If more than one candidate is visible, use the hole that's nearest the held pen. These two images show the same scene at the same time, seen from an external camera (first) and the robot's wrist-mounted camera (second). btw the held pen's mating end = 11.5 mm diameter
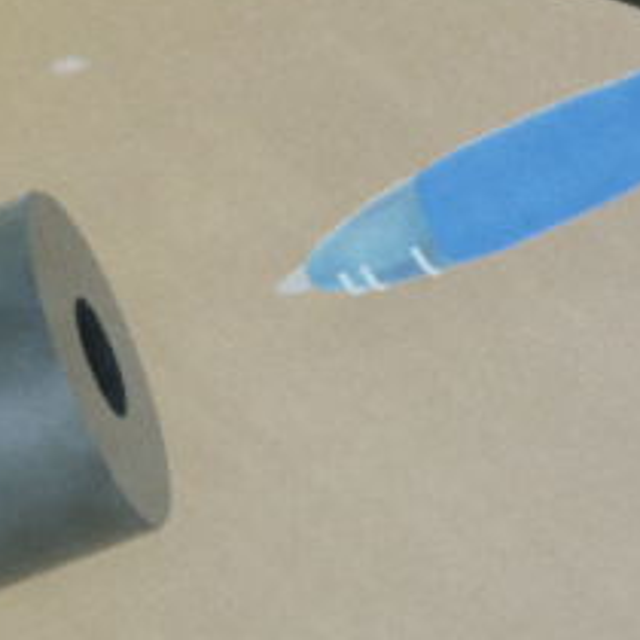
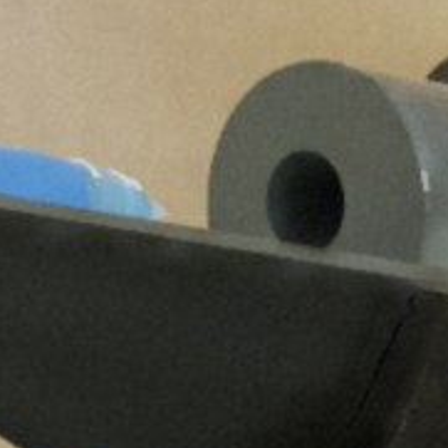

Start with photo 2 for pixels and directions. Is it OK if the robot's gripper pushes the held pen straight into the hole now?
No. Tilt the held pen's tail end 10 degrees farther from the camera, pivoting on its leading end. Shift the held pen 2 mm up in the image and 6 mm closer to the camera. Then push it straight in.
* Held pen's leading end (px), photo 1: (278, 290)
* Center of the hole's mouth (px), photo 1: (101, 357)
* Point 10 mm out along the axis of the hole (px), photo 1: (191, 322)
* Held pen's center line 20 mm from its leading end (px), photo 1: (447, 213)
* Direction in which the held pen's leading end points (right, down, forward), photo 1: [-0.87, 0.42, 0.25]
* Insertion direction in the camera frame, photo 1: [-0.93, 0.37, 0.08]
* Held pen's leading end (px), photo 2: (164, 211)
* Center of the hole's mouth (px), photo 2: (303, 201)
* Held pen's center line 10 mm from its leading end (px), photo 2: (109, 209)
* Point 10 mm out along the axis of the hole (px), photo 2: (250, 198)
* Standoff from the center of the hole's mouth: 19 mm
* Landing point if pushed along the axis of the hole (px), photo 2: (268, 215)
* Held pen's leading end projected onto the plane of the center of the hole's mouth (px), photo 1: (113, 354)
